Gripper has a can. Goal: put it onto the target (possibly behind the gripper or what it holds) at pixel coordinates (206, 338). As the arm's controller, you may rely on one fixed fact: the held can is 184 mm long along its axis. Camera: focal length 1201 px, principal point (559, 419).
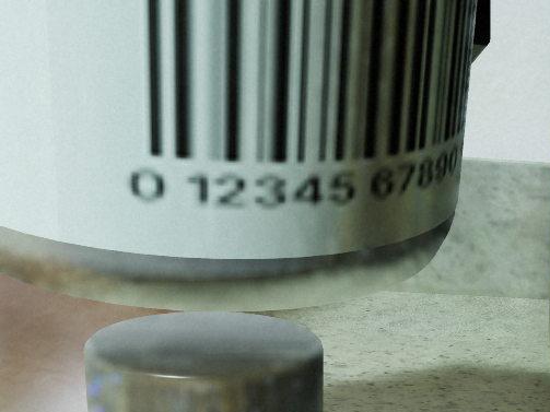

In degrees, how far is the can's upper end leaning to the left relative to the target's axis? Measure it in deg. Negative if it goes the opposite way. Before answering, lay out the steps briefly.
Bottom at (206, 227)
20 mm back along its center line: (206, 35)
If it were straight, that would be at (202, 32)
The difference has a component of 4.2 px to the right
At about 10.34 px/mm, that's 4.2 / 10.34 = 0.4 mm
Its upper end leans asin(0.4 / 20) = 1° that way, so its bottom points to the left
So: -1
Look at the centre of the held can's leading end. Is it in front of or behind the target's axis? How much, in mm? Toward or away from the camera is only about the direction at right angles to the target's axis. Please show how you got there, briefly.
Bottom at (206, 227), target at (206, 338)
Gap along the axis ≈ 13.2 mm
Pushed straight on, it lands at (209, 345)
Its miss has a component of 6.7 px toward the viewer
Scale that way ≈ 2.57 px/mm
Offset = 6.7 / 2.57 = 2.6 mm
So: in front, 2.6 mm
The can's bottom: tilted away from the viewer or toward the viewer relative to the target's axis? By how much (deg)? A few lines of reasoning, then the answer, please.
If it were straight, the can would be seen about 78° from end-on
It's seen about 72° from end-on
Its upper end leans 78 - 72 = 6° toward the viewer, so its bottom points away from the viewer
So: away, 6°
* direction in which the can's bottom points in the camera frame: [-0.13, 0.89, 0.44]
